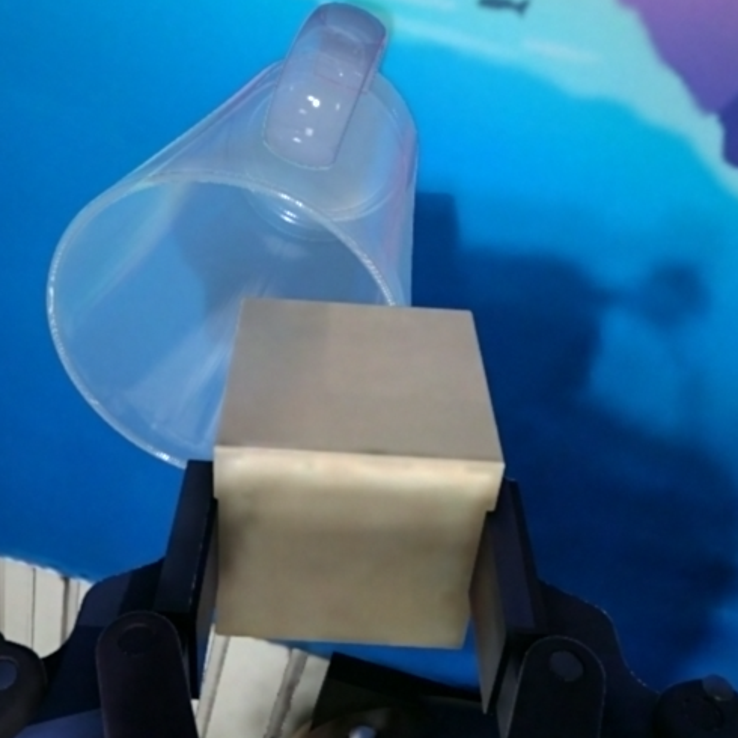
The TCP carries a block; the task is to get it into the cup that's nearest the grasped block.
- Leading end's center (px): (348,393)
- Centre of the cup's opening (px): (221,346)
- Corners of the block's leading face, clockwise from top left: (242,294), (471,309), (441,479), (240,467)
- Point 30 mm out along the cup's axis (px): (181,425)
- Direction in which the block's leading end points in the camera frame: [0.02, -0.55, 0.84]
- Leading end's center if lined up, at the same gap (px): (214,360)
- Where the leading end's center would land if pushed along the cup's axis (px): (353,378)

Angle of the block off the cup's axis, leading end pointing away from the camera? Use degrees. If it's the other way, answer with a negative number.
3

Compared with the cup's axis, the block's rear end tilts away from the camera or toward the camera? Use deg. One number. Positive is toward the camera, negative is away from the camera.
3

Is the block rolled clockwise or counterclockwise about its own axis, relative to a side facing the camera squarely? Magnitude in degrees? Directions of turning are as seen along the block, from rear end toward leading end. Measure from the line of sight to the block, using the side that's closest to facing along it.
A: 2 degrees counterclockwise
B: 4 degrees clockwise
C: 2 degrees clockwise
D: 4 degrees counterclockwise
B

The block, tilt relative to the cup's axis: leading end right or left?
Left

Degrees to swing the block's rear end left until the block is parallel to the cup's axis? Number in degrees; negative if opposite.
9

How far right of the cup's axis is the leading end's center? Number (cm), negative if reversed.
3.22

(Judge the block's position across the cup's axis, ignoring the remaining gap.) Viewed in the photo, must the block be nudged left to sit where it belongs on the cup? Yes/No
Yes
